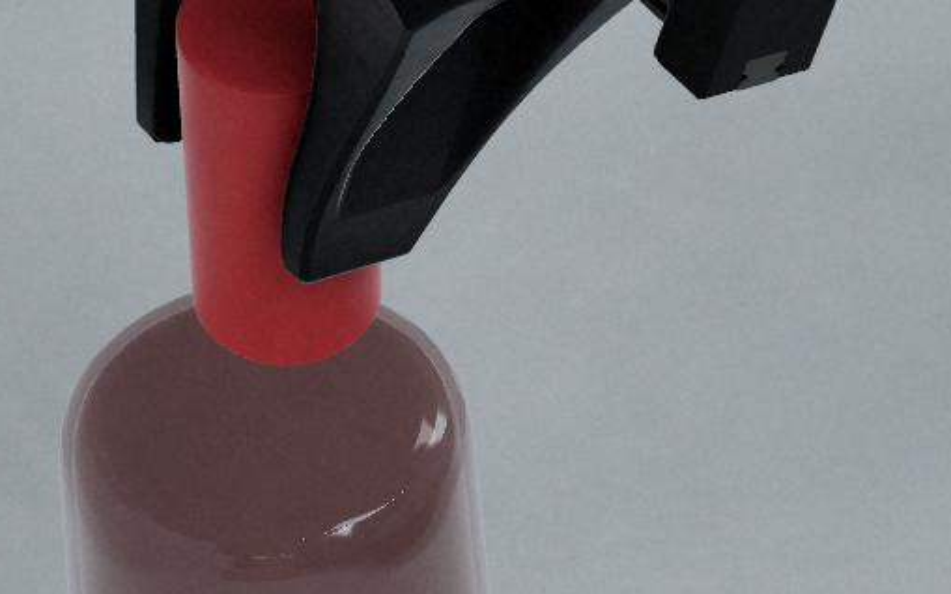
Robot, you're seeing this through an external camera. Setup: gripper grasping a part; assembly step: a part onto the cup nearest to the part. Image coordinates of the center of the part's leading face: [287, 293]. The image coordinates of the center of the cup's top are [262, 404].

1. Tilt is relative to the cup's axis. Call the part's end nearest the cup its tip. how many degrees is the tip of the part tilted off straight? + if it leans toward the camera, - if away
-7°
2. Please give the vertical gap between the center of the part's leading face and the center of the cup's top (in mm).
3 mm
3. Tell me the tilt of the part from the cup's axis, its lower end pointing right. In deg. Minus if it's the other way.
-1
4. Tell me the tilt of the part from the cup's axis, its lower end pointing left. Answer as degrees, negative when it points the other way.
1
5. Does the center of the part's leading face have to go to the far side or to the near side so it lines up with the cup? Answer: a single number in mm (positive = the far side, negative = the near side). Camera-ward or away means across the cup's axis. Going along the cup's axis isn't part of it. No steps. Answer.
-19
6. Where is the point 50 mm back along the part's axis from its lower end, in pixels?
[277, 62]
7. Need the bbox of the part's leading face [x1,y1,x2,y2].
[192, 221, 381, 366]
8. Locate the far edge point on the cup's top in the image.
[252, 274]
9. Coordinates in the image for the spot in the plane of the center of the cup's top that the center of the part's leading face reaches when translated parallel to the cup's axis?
[288, 310]
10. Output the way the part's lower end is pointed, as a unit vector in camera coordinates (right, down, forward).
[0.01, 0.63, 0.78]
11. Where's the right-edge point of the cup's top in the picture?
[452, 388]
